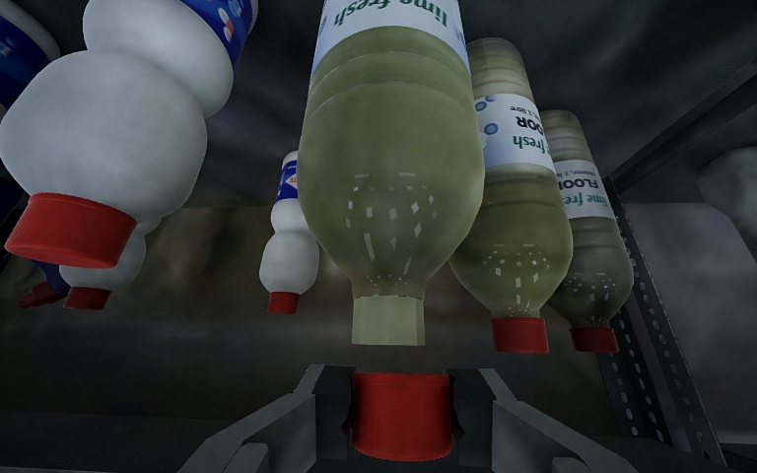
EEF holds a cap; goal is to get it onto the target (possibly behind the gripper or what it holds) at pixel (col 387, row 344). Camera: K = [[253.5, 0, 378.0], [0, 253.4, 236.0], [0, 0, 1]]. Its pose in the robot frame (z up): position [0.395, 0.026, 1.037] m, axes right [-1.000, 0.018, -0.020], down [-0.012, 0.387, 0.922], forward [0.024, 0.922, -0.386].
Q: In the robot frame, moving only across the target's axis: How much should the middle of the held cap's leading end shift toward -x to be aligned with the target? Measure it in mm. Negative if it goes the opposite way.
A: -4.2
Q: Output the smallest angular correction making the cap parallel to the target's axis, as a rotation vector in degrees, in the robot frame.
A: [-6, 0, 0]
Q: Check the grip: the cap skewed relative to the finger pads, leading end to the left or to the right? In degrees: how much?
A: 0°
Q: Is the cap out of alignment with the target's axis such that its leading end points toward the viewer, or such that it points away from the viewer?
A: away
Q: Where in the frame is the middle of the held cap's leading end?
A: [400, 373]
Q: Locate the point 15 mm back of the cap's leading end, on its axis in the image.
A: [401, 430]
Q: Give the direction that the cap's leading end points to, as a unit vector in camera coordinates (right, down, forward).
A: [0.02, -0.88, 0.47]
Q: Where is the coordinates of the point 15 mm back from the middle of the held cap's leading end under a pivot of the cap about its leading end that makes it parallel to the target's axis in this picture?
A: [401, 429]
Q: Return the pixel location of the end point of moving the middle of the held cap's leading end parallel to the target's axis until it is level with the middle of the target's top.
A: [400, 345]
